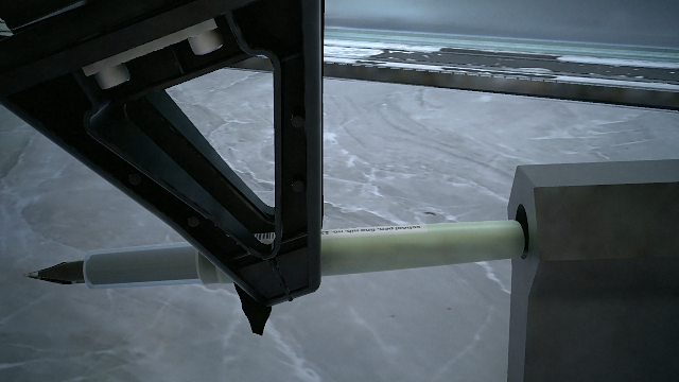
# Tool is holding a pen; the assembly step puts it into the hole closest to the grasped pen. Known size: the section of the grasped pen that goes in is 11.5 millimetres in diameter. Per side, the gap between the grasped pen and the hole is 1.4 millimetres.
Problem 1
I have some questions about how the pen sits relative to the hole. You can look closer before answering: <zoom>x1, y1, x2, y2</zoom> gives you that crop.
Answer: <zoom>380, 140, 580, 340</zoom>
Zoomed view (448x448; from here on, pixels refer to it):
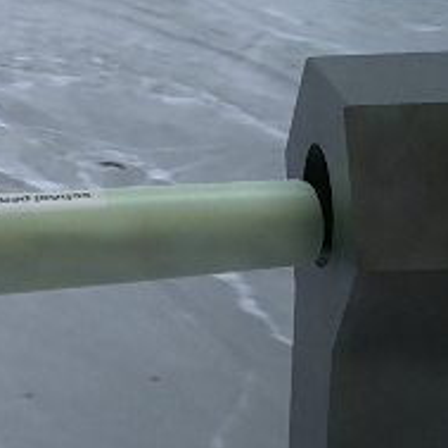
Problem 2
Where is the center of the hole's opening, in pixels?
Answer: (317, 205)
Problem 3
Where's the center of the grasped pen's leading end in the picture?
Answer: (316, 221)
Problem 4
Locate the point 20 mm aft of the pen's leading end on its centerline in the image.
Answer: (141, 233)
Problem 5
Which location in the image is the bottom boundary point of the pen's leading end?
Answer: (319, 262)
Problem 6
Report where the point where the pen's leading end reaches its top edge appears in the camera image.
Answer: (312, 179)
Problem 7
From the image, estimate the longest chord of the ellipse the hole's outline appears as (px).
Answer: 125 px
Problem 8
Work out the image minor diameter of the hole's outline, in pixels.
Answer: 30 px
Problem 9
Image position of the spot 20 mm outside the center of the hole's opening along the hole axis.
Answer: (143, 212)
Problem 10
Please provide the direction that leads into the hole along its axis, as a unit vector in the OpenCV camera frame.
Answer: [1.00, -0.04, -0.03]
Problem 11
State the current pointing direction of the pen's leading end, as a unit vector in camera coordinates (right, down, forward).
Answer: [1.00, -0.07, 0.01]
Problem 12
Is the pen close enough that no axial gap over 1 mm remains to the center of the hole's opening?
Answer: Yes
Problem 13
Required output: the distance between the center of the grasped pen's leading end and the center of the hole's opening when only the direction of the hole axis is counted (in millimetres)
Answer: 0.5 mm
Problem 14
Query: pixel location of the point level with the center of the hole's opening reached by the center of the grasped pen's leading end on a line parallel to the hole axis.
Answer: (320, 220)
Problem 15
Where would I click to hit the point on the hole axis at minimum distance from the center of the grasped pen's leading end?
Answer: (312, 205)
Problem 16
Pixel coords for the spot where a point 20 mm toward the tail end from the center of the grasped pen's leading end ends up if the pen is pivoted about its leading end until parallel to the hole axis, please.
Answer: (140, 227)
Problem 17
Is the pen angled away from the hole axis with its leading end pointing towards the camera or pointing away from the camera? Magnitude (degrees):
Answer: Away, 2 degrees
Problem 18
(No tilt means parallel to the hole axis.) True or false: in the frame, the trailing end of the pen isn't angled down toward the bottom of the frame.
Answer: False
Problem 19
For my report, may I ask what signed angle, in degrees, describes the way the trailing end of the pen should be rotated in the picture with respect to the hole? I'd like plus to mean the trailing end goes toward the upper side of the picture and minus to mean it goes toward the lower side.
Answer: +2°
